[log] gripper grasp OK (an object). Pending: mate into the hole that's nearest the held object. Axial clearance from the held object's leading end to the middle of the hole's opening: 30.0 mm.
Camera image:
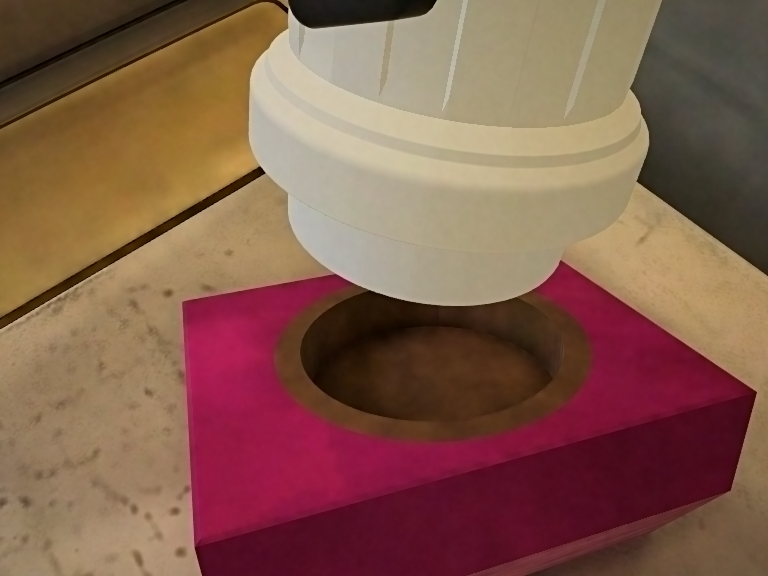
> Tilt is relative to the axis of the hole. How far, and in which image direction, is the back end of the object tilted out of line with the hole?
10.4° to the right
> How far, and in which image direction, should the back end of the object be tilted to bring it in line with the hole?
10.4° to the left
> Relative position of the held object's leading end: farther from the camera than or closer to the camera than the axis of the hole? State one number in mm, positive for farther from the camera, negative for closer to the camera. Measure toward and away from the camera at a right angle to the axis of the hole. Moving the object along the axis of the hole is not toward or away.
-0.2
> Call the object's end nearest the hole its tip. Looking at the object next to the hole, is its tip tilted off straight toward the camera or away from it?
Its tip is tilted off away from the camera.
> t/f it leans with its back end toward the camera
true
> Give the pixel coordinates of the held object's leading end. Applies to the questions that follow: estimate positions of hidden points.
[426, 217]
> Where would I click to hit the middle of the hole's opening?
[429, 338]
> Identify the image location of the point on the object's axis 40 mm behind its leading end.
[464, 19]
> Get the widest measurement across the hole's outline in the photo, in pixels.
263 px
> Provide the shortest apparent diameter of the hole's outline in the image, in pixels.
139 px
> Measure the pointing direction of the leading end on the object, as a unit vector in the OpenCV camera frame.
[-0.12, 0.77, 0.62]
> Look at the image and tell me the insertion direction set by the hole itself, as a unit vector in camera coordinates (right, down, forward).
[0.05, 0.89, 0.44]
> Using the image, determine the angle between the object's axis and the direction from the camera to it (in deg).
58.6 degrees
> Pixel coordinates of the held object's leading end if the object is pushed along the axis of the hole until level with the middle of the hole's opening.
[428, 339]
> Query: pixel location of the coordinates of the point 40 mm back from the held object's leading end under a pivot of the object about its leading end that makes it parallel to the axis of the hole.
[421, 10]
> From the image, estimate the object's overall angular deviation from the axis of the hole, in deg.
15.8 degrees
